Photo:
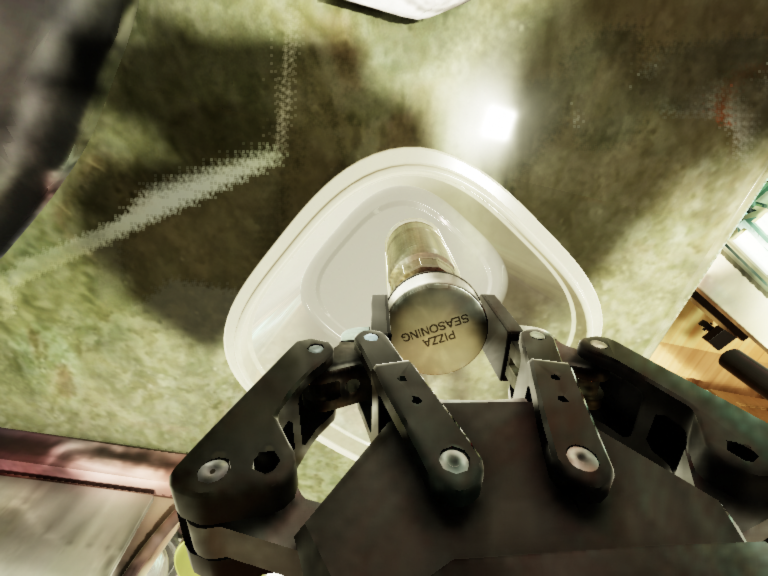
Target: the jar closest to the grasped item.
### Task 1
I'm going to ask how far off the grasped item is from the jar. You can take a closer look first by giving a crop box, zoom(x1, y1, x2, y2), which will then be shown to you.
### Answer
zoom(310, 220, 510, 420)
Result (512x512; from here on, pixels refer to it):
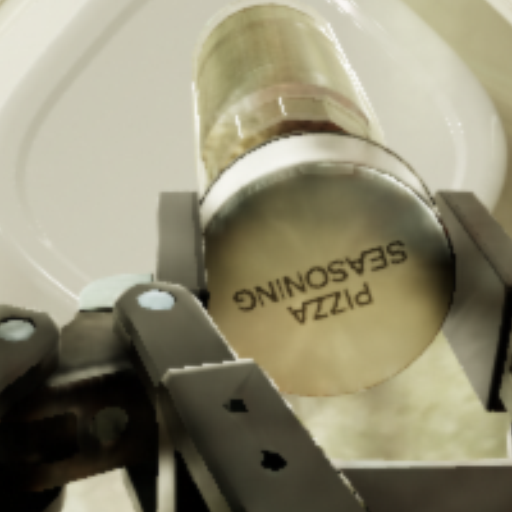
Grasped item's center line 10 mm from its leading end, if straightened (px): (322, 278)
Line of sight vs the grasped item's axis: 25.4°
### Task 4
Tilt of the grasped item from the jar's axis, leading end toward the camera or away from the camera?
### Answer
Away
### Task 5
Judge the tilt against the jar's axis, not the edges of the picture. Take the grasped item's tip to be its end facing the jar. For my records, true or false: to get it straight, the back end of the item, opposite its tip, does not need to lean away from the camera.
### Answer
False
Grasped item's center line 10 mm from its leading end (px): (320, 273)
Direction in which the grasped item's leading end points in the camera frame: [0.02, -0.34, 0.94]
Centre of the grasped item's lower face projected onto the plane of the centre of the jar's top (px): (298, 187)
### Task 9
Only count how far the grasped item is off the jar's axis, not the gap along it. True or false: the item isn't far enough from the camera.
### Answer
True
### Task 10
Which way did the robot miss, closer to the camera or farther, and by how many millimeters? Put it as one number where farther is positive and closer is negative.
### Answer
-2 mm
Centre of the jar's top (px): (299, 198)
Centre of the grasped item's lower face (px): (314, 248)
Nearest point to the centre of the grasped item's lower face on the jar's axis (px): (315, 260)
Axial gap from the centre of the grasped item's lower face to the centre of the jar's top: 25 mm
